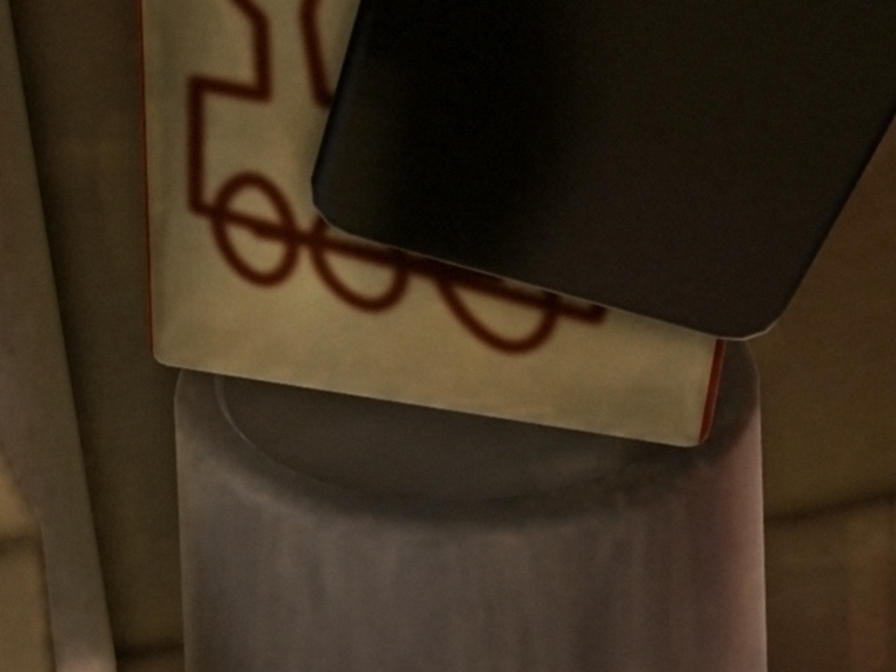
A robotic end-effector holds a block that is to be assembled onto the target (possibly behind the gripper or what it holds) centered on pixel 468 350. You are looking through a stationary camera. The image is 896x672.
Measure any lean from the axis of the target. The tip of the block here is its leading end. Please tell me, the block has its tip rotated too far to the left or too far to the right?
Too far to the left.
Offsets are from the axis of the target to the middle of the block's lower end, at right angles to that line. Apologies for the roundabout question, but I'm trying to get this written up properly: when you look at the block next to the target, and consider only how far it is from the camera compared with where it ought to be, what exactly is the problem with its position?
It's too close to the camera
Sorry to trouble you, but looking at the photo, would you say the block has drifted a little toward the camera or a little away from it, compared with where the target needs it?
toward
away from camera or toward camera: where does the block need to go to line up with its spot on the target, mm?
away from camera, 1.5 mm
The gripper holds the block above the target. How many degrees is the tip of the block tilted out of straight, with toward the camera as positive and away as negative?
-2.2°
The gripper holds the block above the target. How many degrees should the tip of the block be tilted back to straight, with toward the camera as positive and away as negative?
+2.2°
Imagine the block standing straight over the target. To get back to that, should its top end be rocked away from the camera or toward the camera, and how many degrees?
Away from the camera, 2.2 degrees.
